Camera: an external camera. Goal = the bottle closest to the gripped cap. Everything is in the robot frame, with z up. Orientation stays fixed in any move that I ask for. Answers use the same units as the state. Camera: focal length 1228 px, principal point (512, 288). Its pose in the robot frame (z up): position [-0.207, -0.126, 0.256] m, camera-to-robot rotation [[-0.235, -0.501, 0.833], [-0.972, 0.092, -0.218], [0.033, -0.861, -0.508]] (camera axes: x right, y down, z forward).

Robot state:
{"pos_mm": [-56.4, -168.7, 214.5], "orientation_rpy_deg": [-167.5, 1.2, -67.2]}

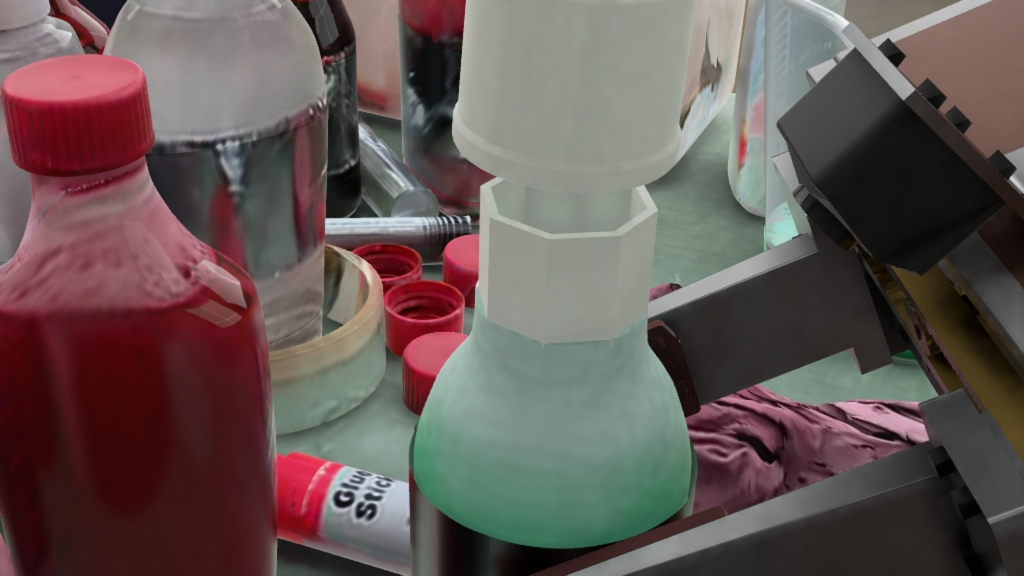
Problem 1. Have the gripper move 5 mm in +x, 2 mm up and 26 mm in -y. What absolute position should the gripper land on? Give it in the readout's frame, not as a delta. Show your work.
Now at [-56.4, -168.7, 214.5]
Move by [5.0, -26.0, 2.0]
x: -56.4 + 5.0 = -51.4
y: -168.7 - 26.0 = -194.7
z: 214.5 + 2.0 = 216.5
Answer: [-51.4, -194.7, 216.5]
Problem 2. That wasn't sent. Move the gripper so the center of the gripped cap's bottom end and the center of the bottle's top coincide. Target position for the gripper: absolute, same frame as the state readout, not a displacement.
[-54.2, -170.4, 205.5]
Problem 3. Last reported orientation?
[-167.5, 1.2, -67.2]
